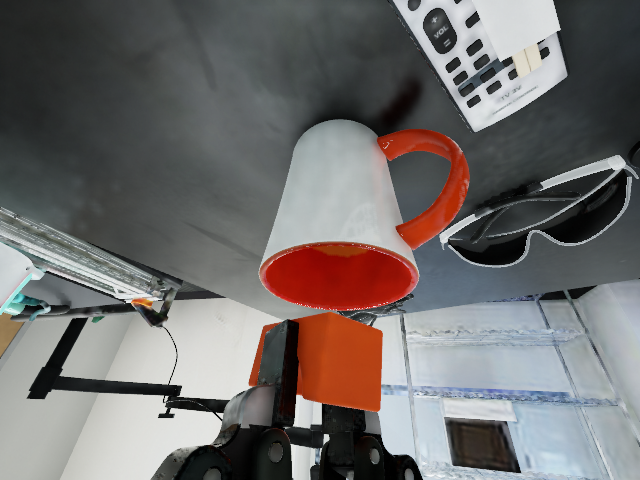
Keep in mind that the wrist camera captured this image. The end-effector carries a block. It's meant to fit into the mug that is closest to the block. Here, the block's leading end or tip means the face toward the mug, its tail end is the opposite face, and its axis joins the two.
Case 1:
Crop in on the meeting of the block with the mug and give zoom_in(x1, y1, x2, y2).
zoom_in(140, 140, 480, 480)
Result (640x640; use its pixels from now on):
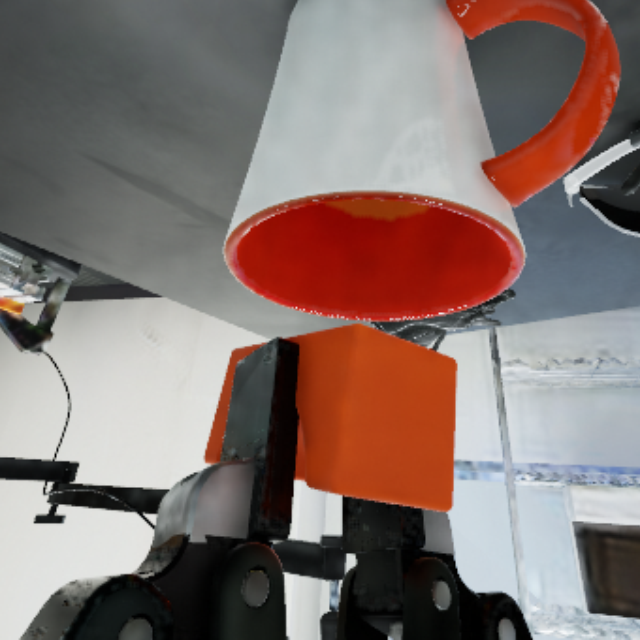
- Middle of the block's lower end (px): (331, 352)
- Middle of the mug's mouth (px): (371, 274)
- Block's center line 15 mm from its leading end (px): (320, 414)
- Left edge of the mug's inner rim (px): (236, 268)
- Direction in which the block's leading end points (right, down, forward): [0.16, -0.85, 0.51]
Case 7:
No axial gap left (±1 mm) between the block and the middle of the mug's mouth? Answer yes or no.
No
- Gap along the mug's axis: 26.8 mm
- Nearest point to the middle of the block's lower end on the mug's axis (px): (370, 364)
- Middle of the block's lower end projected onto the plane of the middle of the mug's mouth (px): (336, 258)
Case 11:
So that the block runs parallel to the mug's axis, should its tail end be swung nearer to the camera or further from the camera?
Nearer
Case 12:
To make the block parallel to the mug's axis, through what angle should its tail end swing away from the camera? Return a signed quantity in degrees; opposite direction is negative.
-3
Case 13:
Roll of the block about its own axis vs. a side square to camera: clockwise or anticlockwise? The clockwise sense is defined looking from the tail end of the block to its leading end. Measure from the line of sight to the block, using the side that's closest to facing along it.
Clockwise
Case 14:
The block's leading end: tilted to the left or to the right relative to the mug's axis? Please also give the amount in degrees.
6° right
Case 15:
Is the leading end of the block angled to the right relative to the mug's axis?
Yes
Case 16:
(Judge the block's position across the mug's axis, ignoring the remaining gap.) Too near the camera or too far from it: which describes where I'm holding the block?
Too near the camera.
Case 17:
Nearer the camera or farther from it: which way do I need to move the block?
Farther from it.
